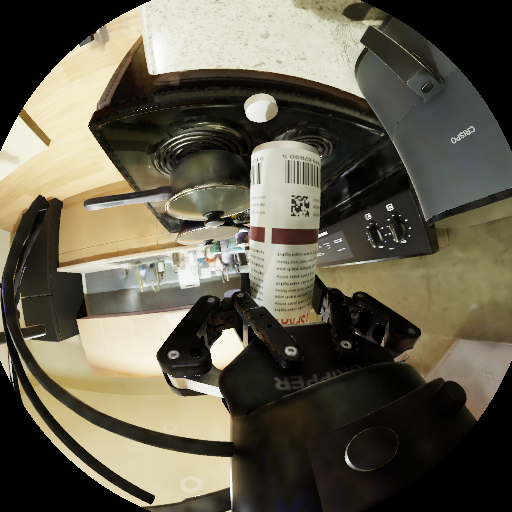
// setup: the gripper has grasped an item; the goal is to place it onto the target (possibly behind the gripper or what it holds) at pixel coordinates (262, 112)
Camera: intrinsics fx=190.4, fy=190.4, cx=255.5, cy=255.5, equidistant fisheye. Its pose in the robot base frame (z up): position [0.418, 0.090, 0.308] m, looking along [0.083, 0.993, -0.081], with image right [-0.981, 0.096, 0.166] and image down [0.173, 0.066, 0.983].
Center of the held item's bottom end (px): (285, 151)
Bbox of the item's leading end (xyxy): [253, 140, 318, 160]
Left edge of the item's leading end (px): (253, 152)
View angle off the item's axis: 72 deg
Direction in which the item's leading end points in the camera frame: [0.02, -0.97, -0.23]
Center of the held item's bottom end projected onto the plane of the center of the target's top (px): (276, 121)
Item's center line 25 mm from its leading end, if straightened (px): (293, 178)

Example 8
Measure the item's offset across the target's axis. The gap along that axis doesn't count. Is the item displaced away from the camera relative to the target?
Yes

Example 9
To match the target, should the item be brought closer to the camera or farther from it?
Closer

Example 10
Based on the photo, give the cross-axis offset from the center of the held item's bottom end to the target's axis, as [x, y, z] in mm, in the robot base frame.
[11.2, -13.6, 0.0]

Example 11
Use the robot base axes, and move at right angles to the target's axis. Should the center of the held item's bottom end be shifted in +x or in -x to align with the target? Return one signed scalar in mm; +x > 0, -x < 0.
11

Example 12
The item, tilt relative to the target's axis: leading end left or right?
Right

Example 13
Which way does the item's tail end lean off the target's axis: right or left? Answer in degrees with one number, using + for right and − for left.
-14

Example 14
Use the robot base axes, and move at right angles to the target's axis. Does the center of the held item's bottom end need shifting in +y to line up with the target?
No

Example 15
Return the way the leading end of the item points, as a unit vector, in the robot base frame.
[-0.20, -0.29, -0.94]

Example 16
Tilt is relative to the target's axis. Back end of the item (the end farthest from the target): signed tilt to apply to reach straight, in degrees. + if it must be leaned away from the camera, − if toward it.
-15°

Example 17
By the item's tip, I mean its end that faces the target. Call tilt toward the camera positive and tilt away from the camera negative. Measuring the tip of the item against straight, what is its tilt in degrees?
+15°
